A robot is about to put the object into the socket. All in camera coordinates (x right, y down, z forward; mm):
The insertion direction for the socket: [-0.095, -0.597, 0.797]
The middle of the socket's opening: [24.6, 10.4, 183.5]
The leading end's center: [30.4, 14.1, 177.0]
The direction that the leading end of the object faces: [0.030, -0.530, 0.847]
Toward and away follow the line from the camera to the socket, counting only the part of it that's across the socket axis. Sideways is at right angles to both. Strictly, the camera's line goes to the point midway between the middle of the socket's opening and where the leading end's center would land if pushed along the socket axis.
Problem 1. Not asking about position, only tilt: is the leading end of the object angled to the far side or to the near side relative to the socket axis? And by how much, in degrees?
far side, 7 deg

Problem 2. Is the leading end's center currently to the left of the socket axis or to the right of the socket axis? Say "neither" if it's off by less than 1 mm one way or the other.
right

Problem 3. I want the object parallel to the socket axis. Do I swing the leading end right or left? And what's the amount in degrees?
left, 5 deg
